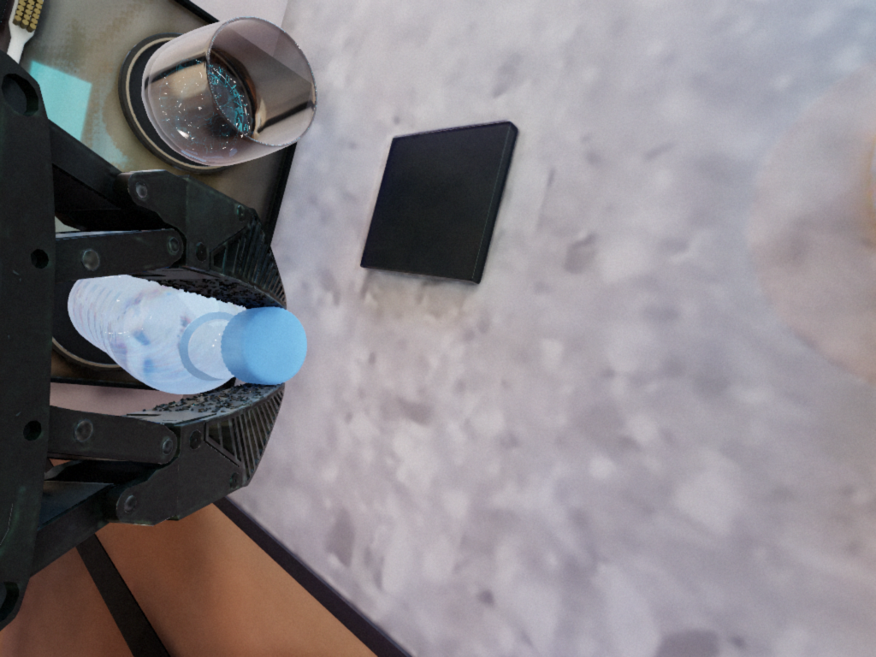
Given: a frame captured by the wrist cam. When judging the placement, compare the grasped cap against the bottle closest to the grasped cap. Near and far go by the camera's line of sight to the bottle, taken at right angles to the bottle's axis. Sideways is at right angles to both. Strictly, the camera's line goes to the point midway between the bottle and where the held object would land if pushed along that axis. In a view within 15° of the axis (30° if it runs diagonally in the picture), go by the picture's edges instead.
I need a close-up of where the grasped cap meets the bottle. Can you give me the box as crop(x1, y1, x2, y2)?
crop(140, 280, 280, 420)
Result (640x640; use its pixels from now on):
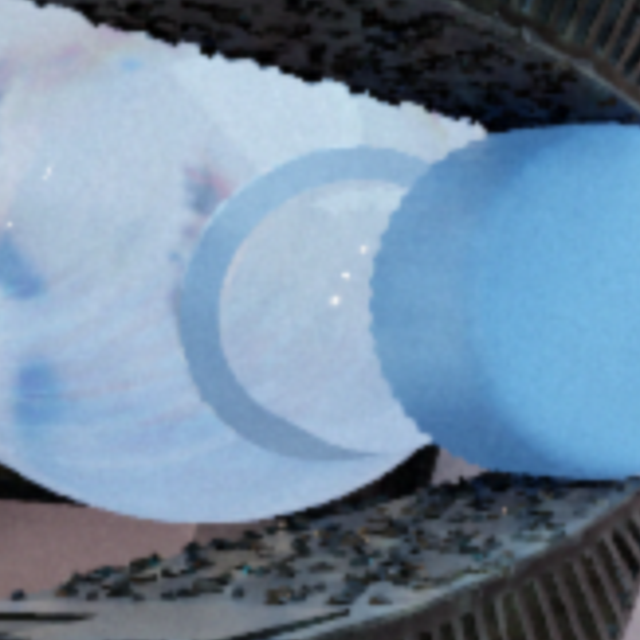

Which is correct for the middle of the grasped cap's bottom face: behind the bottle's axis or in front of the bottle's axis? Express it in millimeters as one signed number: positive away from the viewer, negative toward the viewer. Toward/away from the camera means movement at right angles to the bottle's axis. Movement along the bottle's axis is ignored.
-3

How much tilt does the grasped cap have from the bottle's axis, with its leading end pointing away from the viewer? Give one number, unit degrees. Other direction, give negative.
-2
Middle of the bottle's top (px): [399, 324]
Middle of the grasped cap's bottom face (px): [531, 301]
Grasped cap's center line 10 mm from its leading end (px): [601, 301]
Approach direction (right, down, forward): [-0.74, -0.16, 0.66]
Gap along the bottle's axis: 26 mm
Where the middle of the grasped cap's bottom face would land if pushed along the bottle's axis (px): [401, 252]
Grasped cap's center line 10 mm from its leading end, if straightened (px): [588, 322]
